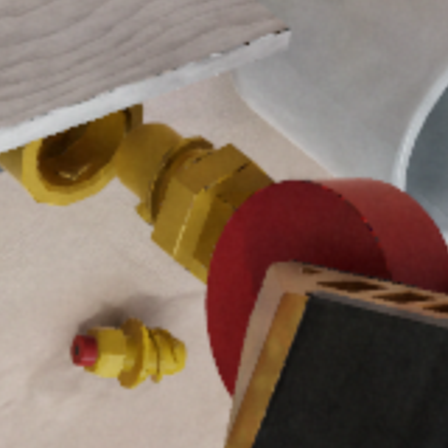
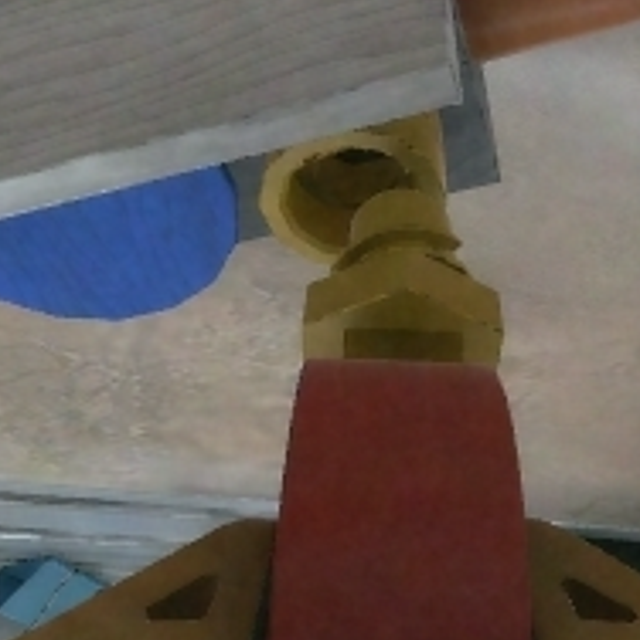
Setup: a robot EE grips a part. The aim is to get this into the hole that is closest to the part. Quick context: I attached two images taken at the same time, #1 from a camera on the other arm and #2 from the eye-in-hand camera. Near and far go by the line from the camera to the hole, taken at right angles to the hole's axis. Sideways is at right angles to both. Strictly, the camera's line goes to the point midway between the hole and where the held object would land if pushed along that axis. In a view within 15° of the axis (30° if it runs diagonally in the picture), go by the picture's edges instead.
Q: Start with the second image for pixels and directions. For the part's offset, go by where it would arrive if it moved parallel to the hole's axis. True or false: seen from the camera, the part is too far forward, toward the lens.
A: True
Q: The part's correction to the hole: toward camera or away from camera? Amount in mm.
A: Away from camera, 3.2 mm.
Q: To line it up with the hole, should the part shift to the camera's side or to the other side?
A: the other side
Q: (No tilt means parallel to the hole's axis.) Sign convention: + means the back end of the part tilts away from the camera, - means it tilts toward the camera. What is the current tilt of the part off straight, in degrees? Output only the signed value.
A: -3
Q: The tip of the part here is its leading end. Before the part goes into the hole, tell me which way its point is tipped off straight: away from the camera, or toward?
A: Away
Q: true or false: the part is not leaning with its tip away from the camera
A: false
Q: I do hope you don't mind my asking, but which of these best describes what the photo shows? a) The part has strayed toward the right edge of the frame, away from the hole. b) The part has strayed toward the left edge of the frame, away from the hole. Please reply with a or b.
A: a
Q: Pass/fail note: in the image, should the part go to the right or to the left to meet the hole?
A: To the left
